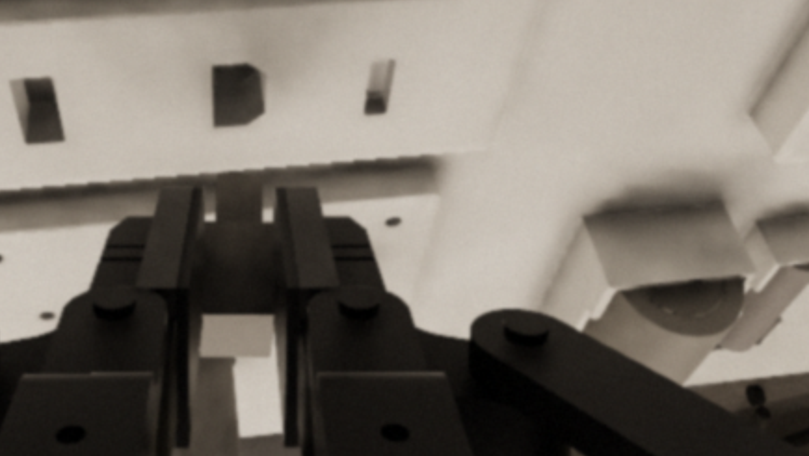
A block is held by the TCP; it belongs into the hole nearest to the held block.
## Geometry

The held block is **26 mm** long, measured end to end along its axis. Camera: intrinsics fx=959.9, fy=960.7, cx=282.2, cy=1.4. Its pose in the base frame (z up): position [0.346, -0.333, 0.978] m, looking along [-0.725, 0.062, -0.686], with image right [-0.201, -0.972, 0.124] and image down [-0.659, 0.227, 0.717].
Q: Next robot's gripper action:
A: Swing the block's back end 7° right and 6° toward the camera, pivoting on its leading end. Move the block 0.2 cm right and 0.7 cm toward the camera. Then slide it straight in.
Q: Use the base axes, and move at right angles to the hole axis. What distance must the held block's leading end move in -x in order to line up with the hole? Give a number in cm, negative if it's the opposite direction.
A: -0.7
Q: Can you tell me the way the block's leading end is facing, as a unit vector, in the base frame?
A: [0.08, -0.13, -0.99]
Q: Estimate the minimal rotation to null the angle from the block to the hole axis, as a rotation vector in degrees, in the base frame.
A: [7, 5, 0]
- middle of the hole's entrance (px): (239, 96)
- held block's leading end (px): (238, 194)
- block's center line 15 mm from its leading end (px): (237, 273)
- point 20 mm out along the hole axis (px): (250, 186)
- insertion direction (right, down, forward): [-0.12, -0.72, 0.69]
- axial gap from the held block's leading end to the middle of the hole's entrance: 1.7 cm
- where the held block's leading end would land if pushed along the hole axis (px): (231, 120)
